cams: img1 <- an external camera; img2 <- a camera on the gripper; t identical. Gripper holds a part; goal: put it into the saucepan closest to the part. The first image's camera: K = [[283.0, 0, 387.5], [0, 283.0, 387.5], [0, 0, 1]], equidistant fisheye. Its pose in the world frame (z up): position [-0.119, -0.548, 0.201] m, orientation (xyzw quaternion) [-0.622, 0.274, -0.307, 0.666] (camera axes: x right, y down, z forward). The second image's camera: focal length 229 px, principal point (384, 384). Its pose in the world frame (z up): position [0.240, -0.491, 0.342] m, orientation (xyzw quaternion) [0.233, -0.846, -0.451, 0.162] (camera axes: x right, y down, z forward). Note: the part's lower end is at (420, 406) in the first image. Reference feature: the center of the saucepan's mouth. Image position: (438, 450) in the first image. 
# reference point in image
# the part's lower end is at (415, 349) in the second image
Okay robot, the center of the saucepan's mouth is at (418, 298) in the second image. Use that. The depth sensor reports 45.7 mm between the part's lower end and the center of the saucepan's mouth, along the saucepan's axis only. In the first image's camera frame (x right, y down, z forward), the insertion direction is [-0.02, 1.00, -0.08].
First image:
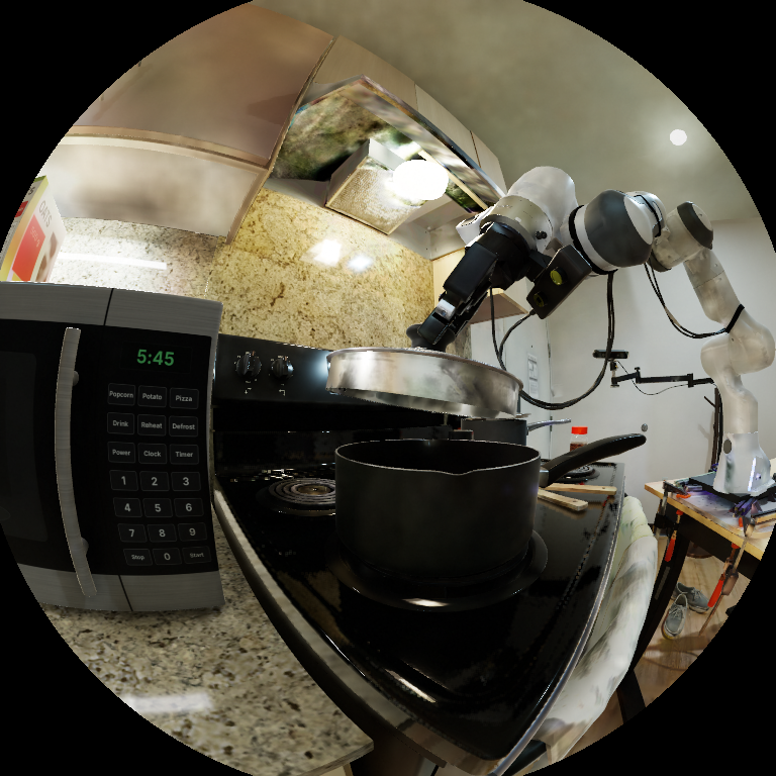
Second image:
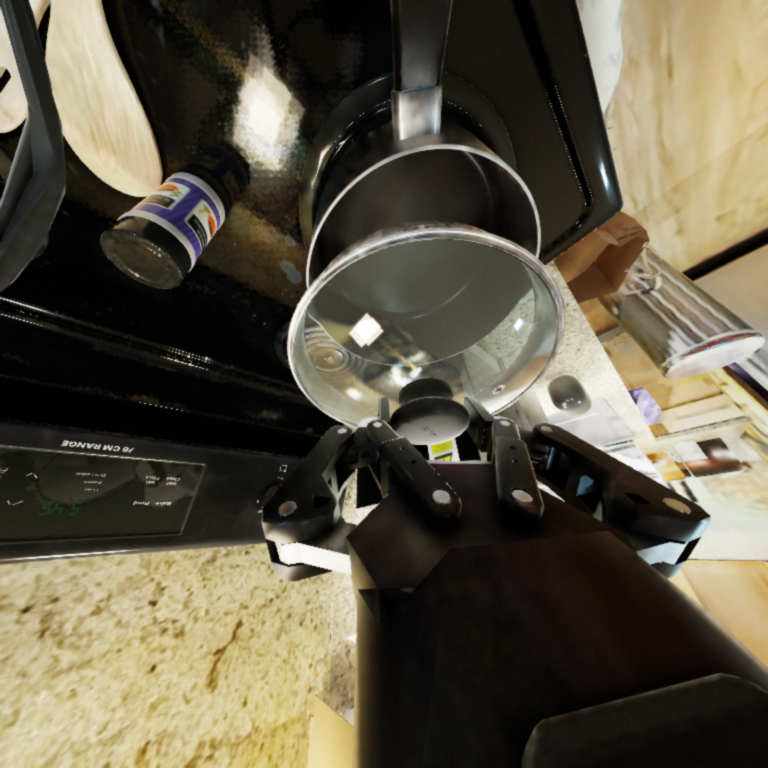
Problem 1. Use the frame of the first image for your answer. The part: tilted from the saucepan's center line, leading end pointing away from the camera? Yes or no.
no

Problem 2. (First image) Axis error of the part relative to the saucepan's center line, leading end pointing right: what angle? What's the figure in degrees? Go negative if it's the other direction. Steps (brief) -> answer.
Leading end at (420, 406)
50 mm back along its center line: (427, 359)
If it were straight, that would be at (420, 358)
The difference has a component of 6.5 px right
At about 0.94 px/mm, that's 6.5 / 0.94 = 6.9 mm
Its rear end leans asin(6.9 / 50) = 8° that way, so its leading end points left
=> -8

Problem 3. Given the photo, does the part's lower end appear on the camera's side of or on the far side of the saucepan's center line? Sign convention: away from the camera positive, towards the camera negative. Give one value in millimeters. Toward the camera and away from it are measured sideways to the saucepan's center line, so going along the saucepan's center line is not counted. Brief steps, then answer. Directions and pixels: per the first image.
The first image: leading end at (420, 406), saucepan at (438, 450)
The second image: leading end at (415, 349), saucepan at (418, 298)
Let g be the gap along the axis, d the offset away from the first image's camera, and s the offset to the right in the first image
s ≈ -20.0 mm
In the first image it looks 46.1 mm out along the axis: 0.99 g + 0.14 d = 46.1
In the second image it looks -12.6 mm across the axis (right is positive): -0.95 d + 0.31 s = -12.6
Solving: g = 45.6 mm, d = 6.7 mm
=> 6.7

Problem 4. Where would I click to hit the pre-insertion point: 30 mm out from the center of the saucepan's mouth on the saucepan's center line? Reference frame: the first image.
(439, 421)

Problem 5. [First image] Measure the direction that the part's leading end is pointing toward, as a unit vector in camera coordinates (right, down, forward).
[-0.16, 0.98, -0.10]

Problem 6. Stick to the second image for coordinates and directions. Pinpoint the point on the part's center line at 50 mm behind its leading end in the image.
(422, 392)

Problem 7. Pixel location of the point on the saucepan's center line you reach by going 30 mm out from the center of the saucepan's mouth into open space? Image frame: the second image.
(423, 320)

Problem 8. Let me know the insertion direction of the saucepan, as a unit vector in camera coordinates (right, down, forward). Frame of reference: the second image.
[-0.06, -0.84, 0.54]

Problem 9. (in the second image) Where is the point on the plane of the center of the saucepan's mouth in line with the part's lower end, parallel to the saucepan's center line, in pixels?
(409, 315)

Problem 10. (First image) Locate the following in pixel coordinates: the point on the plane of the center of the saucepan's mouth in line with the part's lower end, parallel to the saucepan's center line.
(419, 449)
